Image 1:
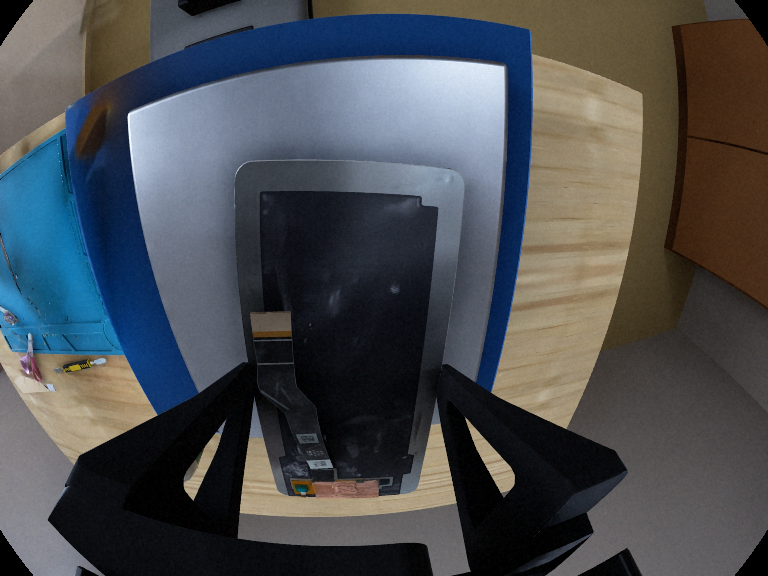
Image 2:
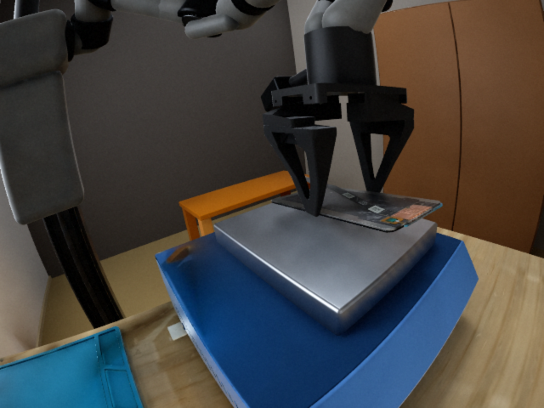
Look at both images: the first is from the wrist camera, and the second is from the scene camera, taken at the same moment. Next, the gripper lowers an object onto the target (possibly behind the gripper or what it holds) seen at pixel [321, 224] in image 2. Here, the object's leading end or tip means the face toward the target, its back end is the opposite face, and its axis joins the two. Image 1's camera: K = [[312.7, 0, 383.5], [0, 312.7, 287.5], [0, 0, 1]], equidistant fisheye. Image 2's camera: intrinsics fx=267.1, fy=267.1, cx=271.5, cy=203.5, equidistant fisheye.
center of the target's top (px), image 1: (317, 298)
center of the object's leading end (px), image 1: (346, 380)
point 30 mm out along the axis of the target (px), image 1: (309, 340)
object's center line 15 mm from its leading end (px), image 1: (347, 405)
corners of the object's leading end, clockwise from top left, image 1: (236, 161), (465, 170), (415, 490), (279, 493)
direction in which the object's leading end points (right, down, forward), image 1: [-0.12, -0.32, 0.94]
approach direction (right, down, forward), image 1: [-0.10, -0.44, 0.89]
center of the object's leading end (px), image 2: (346, 203)
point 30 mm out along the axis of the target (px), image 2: (320, 194)
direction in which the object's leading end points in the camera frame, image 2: [0.16, 0.96, 0.23]
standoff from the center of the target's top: 24 mm
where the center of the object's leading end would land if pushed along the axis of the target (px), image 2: (346, 227)
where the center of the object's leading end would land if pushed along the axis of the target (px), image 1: (346, 344)
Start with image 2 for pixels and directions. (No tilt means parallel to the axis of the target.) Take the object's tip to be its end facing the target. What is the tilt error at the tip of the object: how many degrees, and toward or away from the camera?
6° toward the camera
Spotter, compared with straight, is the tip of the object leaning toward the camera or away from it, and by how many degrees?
Toward the camera, 6°
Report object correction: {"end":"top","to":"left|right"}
{"end":"top","to":"right"}
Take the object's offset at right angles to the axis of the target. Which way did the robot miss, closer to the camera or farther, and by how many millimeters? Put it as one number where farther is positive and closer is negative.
-9 mm
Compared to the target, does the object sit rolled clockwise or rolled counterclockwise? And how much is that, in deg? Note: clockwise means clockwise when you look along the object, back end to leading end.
5° clockwise
